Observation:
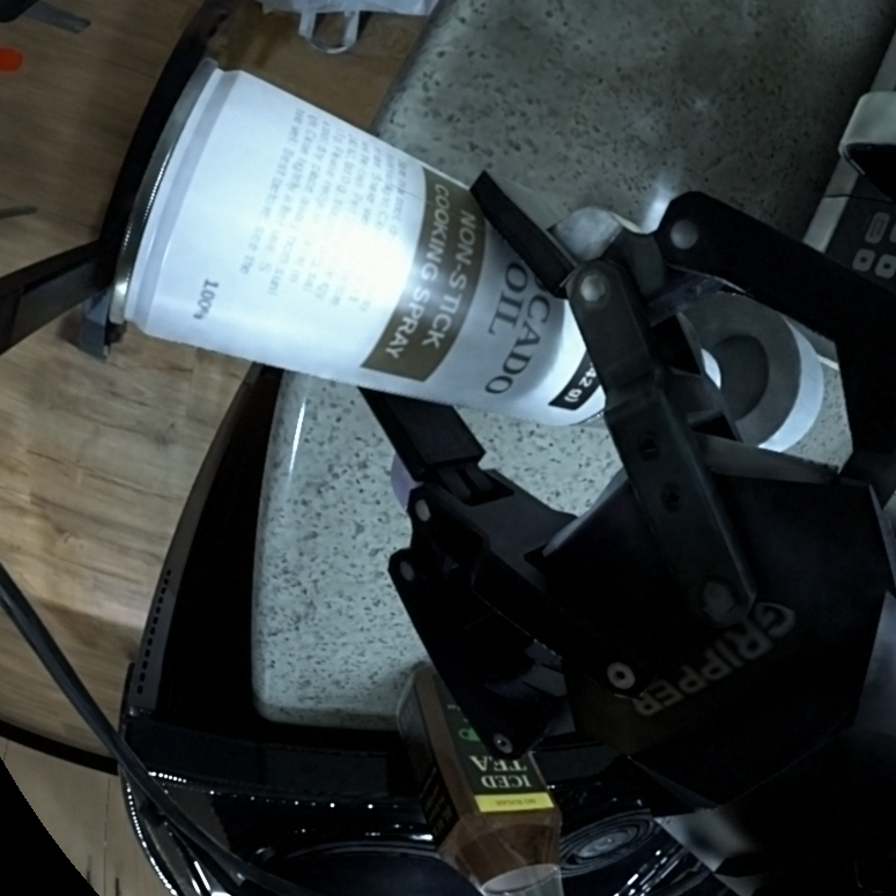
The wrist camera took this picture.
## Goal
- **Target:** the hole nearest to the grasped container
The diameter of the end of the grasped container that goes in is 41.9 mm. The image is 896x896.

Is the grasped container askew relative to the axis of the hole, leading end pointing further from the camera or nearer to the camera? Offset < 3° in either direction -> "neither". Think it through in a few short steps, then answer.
Leading end at [688, 383]
50 mm back along its center line: [614, 356]
If it were straight, that would be at [625, 365]
The difference has a component of 14.3 px further from the camera
At about 2.48 px/mm, that's 14.3 / 2.48 = 5.8 mm
Its rear end leans asin(5.8 / 50) = 7° that way, so its leading end points nearer to the camera
Answer: Nearer
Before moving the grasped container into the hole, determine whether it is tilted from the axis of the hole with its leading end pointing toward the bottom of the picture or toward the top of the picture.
Down
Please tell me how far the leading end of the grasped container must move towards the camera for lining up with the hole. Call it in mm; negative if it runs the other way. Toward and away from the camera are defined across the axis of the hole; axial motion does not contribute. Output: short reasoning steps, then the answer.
Leading end at [688, 383], hole at [719, 372]
Gap along the axis ≈ 4.2 mm
Pushed straight in, it lands at [692, 385]
Its miss has a component of 21.4 px further from the camera
Scale that way ≈ 2.19 px/mm
Offset = 21.4 / 2.19 = 9.8 mm
Answer: +9.8
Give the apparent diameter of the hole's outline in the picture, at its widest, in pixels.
103 px
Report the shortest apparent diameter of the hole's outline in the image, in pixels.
95 px
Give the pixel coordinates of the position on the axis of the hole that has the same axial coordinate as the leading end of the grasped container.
[715, 371]
